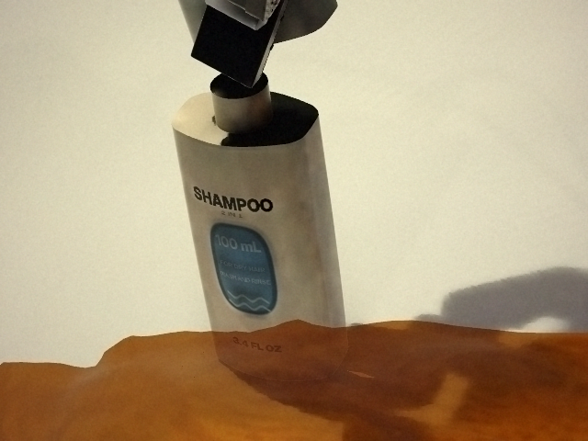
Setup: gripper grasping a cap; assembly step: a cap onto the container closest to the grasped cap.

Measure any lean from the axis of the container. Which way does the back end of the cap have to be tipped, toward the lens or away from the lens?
Toward the lens

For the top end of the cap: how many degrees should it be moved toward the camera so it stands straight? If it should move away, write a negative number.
+6°

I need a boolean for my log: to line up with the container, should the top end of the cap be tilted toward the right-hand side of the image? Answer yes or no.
yes

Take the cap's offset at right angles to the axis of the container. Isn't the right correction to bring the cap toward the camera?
Yes

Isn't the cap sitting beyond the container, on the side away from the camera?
Yes

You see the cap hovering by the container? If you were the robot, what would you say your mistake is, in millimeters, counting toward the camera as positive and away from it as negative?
-2.9 mm

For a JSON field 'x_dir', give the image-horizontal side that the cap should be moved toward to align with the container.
left

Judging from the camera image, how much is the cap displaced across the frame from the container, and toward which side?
10.6 mm toward the right

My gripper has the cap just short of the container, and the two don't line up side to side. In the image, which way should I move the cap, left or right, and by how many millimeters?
Left, 10.6 mm
